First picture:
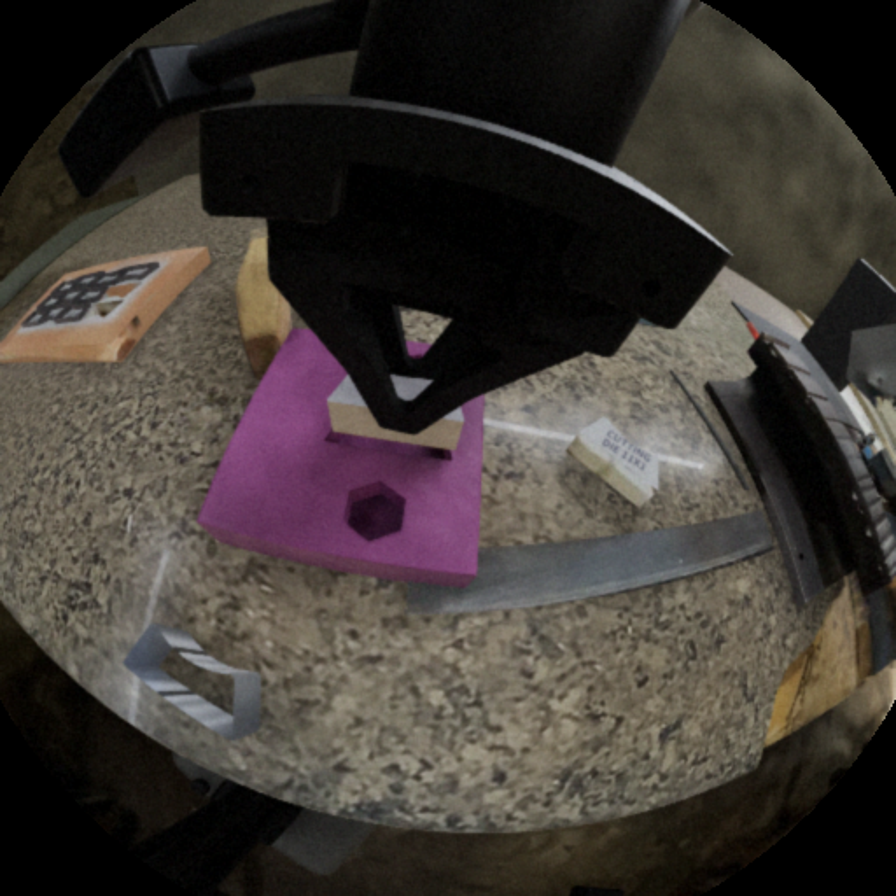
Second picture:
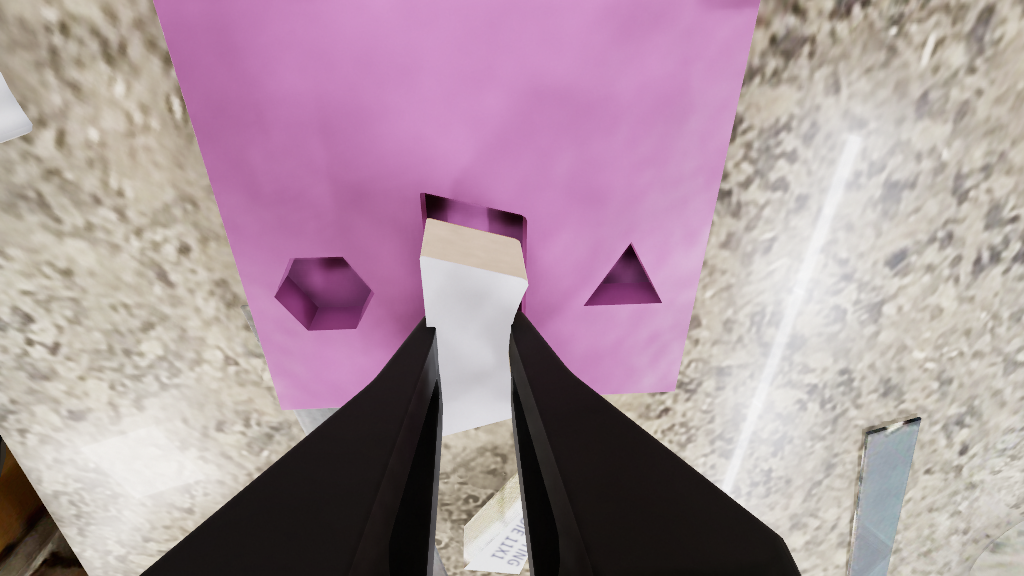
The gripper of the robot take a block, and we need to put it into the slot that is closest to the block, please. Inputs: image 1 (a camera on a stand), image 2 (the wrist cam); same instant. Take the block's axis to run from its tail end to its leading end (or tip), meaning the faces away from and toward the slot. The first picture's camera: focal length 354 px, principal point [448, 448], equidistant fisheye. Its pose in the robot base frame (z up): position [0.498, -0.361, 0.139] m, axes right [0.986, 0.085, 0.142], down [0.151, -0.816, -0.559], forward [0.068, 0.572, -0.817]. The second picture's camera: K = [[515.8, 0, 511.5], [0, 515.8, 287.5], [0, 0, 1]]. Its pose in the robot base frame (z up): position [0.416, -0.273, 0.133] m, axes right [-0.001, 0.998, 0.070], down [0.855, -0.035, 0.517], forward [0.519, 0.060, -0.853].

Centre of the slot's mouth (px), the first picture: [392, 426]
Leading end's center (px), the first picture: [397, 420]
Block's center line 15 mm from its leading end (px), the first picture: [399, 394]
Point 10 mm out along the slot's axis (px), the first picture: [392, 411]
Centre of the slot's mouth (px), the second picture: [477, 289]
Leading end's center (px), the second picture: [477, 308]
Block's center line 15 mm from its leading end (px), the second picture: [478, 346]
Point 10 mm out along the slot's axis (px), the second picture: [478, 312]
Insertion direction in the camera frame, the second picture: [-0.07, -0.52, 0.85]
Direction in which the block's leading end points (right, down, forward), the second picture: [-0.07, -0.52, 0.85]
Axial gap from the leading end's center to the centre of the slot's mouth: 5.2 mm
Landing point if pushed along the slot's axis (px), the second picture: [477, 297]
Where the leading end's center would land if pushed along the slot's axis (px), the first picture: [397, 427]
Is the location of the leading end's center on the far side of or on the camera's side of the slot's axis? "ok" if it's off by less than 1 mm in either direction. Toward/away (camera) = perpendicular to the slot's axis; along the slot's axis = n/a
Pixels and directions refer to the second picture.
Far side
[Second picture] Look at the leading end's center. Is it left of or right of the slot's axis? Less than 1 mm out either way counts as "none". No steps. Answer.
none
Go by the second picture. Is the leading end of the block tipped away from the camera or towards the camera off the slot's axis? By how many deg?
0 degrees
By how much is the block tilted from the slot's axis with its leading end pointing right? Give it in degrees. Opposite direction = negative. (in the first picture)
0
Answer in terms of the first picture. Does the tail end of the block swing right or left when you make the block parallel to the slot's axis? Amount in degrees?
0 degrees
